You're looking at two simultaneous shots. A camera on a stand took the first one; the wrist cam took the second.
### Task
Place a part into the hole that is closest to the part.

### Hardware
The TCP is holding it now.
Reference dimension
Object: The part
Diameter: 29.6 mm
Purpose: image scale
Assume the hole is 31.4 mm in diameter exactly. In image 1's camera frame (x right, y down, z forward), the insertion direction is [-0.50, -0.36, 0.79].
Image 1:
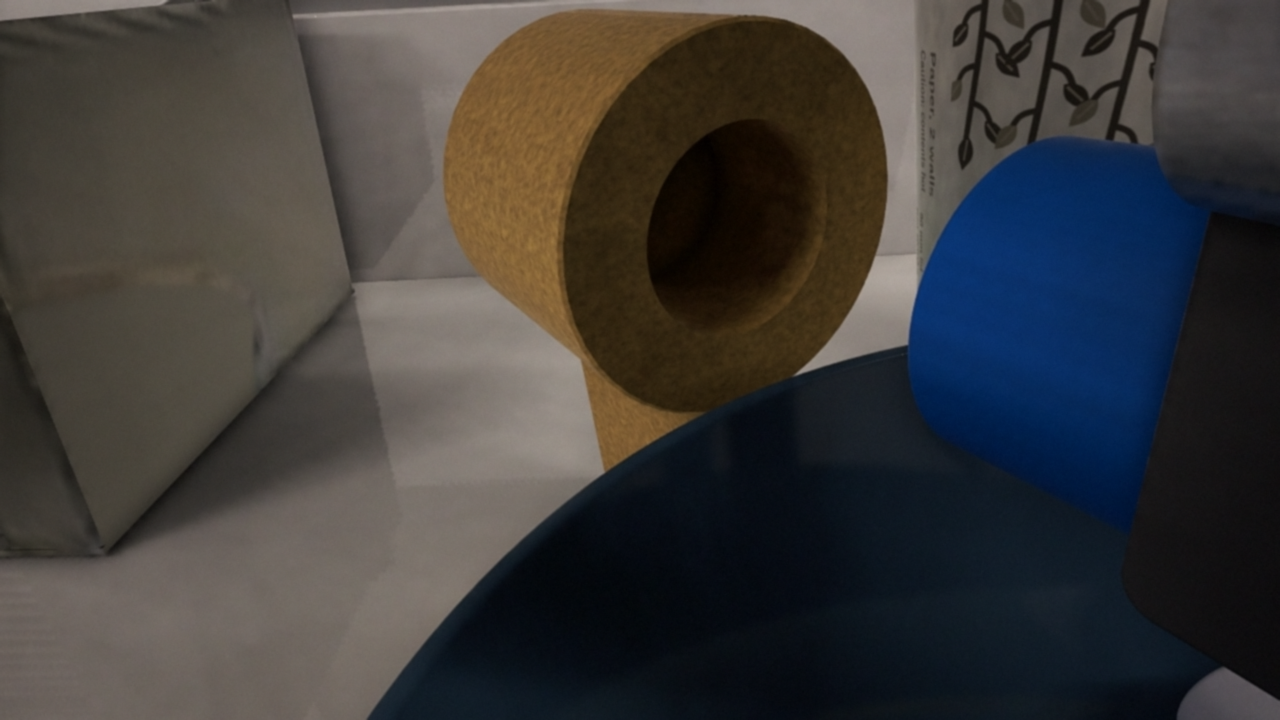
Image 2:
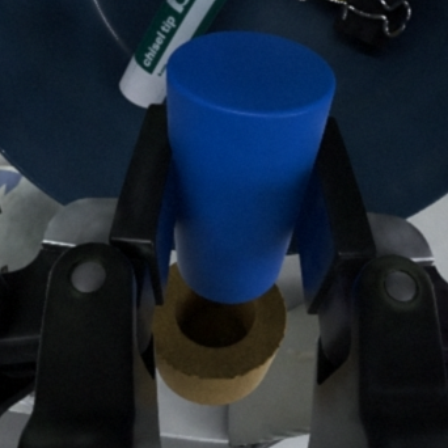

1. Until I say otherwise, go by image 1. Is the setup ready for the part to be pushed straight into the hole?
No. Shift the part 3.9 mm toward the bottom of the picture and 4.8 mm away from the viewer. Then push it straight in.
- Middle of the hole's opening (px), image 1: [742, 232]
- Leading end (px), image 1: [1020, 299]
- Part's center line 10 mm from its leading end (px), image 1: [1124, 331]
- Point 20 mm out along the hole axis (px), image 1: [838, 271]
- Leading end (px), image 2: [229, 257]
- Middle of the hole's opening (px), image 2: [215, 311]
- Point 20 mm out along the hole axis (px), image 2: [217, 286]
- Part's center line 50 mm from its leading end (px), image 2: [246, 112]
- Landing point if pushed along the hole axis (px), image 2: [221, 324]
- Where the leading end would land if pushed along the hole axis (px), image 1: [727, 197]
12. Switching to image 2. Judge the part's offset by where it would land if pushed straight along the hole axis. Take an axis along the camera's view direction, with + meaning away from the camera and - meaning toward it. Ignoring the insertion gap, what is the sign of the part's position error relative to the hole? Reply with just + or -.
-
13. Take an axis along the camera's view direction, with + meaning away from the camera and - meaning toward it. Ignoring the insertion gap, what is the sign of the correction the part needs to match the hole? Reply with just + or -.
+
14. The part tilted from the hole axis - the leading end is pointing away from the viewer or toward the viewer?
Away
